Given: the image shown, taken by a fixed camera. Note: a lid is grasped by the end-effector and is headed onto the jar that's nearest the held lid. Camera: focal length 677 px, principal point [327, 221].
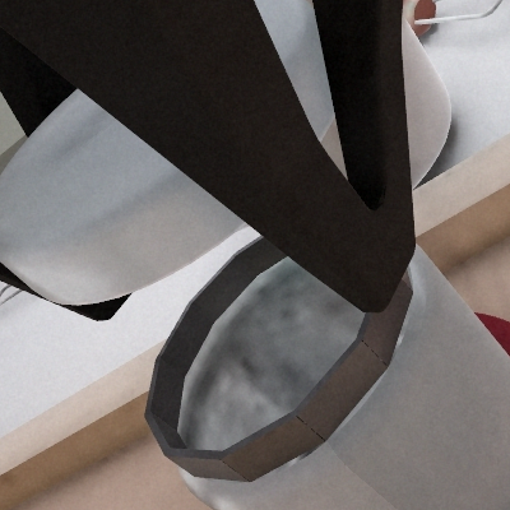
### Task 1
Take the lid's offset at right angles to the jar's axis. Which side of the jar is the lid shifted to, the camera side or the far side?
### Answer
The far side, 3.7 mm.
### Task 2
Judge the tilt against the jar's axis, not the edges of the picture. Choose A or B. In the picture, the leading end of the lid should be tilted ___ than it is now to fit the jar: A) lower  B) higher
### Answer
B
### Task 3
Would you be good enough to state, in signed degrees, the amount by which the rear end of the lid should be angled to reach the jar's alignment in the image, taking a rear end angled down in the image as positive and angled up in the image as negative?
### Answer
+4°
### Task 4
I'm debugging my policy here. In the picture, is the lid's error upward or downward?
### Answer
Upward
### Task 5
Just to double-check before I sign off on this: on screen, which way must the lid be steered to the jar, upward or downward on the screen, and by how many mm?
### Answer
Downward, 10.1 mm
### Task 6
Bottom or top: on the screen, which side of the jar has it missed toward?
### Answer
top
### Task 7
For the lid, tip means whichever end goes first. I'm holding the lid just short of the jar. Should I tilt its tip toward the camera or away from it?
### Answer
Toward the camera.
